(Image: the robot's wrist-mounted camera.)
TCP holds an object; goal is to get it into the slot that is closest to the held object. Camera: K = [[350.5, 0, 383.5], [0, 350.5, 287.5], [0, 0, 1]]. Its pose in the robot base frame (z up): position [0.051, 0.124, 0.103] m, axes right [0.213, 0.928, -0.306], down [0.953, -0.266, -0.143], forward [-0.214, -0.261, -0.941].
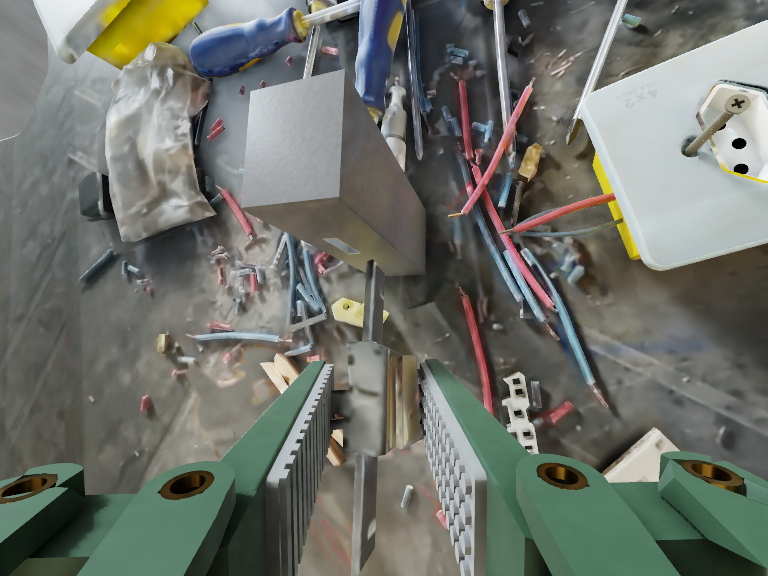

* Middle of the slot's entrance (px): [343, 246]
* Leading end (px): [376, 267]
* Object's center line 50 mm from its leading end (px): [373, 401]
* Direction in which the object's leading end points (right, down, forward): [0.02, -0.97, 0.26]
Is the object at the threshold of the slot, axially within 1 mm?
No
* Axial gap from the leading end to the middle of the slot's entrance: 8.8 mm
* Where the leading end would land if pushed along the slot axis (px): [376, 245]
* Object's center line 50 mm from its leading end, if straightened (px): [372, 399]
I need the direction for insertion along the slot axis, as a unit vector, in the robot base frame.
[-0.97, 0.25, 0.00]
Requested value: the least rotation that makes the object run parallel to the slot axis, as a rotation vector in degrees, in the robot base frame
[2, 6, -2]
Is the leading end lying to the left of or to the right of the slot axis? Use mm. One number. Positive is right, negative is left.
13.4
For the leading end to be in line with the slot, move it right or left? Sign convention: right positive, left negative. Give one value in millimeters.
-13.4
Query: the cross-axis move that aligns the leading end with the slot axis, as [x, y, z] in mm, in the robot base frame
[-3.5, -13.6, 1.2]
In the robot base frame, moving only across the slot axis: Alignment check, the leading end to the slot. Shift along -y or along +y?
-y
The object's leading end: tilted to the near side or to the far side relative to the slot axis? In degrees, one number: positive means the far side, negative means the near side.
7
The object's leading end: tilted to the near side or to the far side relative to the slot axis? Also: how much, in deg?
Far side, 7 degrees
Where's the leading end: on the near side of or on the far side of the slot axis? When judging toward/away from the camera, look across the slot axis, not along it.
Near side
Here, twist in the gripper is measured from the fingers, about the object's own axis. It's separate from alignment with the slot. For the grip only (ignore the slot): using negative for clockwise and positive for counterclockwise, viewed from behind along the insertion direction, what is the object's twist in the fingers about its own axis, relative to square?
15°
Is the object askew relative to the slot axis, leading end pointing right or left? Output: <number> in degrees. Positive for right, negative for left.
0
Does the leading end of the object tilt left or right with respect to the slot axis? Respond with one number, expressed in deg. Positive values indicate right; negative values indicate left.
0
